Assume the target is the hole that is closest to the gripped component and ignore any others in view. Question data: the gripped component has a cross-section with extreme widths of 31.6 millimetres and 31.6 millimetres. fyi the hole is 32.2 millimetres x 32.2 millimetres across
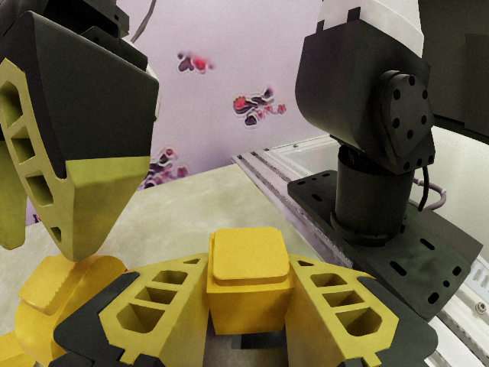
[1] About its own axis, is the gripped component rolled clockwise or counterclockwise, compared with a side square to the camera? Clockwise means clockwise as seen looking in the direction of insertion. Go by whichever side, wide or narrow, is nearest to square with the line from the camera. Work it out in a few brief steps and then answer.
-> Across its bottom, its midline runs from x=215, y=307 to x=277, y=304
Square to the camera, that would run from x=216, y=304 to x=277, y=306
So it's rolled about 6° counterclockwise
Answer: counterclockwise

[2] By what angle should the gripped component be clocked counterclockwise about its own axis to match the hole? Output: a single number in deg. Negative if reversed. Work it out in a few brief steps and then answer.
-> Across its bottom, its midline runs from x=215, y=307 to x=277, y=304
Matched to the hole, that would run from x=216, y=304 to x=277, y=306
So it's rolled about 6° counterclockwise
Answer: -6

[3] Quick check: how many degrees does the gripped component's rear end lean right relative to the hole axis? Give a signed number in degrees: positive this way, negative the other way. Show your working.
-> Bottom at x=246, y=306
30 mm back along its center line: x=248, y=271
If it were straight, that would be at x=236, y=270
The difference has a component of 11.3 px right
At about 2.4 px/mm, that's 11.3 / 2.4 = 4.7 mm
Its rear end leans asin(4.7 / 30) = 9° that way, so its bottom points left
Answer: 9

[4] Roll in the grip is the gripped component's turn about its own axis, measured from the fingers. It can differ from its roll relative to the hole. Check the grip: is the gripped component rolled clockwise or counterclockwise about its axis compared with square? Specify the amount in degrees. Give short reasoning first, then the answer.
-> Across its bottom, its midline runs from x=215, y=307 to x=277, y=304
Square in the fingers, that would run from x=215, y=305 to x=277, y=306
So it's rolled about 5° counterclockwise
Answer: 5° counterclockwise

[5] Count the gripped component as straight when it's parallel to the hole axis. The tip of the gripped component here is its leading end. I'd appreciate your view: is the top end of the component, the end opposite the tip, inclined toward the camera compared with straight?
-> Yes

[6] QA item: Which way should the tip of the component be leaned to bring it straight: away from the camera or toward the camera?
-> The tip should be leaned 3° toward the camera.

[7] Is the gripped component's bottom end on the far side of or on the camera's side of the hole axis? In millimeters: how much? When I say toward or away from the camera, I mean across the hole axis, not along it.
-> 8.7 mm to the far side

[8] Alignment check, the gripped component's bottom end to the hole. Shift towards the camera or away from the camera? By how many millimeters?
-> 8.7 mm towards
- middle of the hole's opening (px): x=265, y=319
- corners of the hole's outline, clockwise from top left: x=235, y=296, x=294, y=291, x=301, y=345, x=231, y=349
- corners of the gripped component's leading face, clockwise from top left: x=216, y=283, x=272, y=280, x=282, y=330, x=215, y=334
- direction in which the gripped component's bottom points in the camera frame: [-0.01, 0.88, 0.48]
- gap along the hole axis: 3.1 mm
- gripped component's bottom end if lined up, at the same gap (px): x=264, y=317
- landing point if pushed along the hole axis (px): x=247, y=309
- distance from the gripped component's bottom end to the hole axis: 11.4 mm
